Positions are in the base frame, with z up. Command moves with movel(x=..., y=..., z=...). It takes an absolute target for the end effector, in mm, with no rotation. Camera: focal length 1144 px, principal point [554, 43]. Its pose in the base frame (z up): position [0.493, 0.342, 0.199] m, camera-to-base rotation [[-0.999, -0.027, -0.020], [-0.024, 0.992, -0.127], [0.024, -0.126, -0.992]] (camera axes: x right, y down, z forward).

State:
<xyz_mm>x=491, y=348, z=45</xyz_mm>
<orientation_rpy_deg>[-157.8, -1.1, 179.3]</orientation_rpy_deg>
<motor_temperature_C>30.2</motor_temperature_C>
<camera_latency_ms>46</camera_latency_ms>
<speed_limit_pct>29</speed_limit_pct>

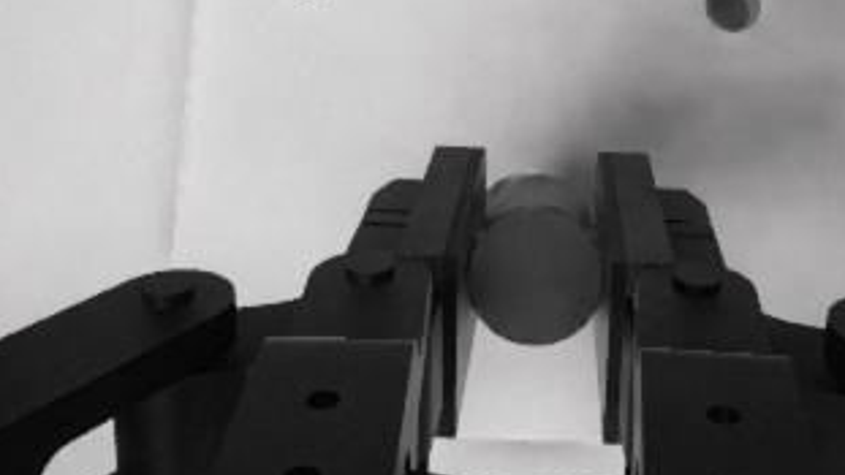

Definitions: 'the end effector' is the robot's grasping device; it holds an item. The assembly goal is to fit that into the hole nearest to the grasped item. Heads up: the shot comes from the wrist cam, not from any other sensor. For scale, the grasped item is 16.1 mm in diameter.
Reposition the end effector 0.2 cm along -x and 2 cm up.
movel(x=489, y=348, z=65)

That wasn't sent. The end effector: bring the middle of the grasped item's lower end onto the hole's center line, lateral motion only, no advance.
movel(x=493, y=348, z=45)
